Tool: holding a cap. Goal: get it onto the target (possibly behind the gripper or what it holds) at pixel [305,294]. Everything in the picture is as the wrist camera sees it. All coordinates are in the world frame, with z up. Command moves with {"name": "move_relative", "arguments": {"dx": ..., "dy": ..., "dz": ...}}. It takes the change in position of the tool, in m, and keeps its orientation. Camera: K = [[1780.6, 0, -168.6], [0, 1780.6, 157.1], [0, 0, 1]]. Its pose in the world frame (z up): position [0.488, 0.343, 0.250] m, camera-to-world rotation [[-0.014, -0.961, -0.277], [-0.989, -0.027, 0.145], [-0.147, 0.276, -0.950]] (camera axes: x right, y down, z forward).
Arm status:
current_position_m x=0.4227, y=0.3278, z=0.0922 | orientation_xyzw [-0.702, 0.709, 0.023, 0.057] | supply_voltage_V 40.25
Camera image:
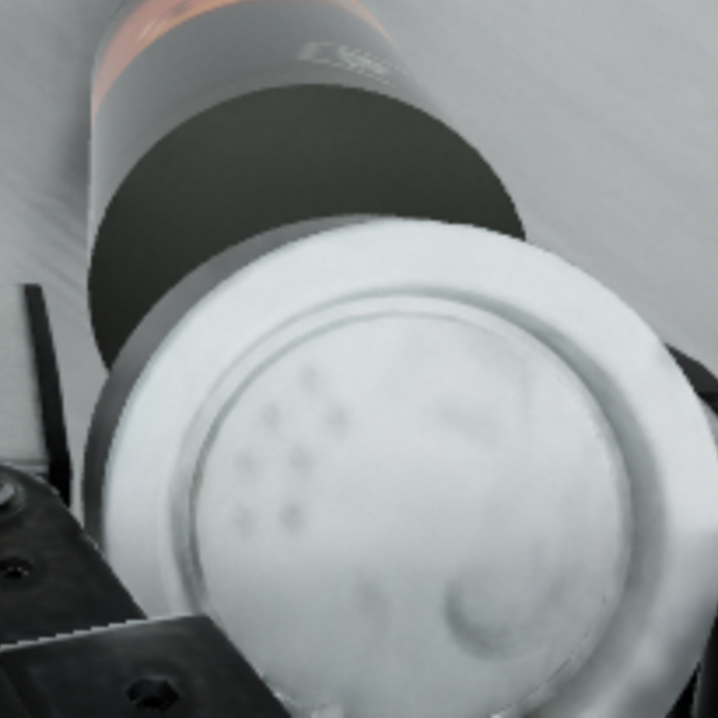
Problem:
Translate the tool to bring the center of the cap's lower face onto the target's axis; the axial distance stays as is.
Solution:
{"name": "move_relative", "arguments": {"dx": 0.0005, "dy": -0.0001, "dz": 0.0000}}

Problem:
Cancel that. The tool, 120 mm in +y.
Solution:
{"name": "move_relative", "arguments": {"dx": 0.0000, "dy": 0.1200, "dz": 0.0000}}
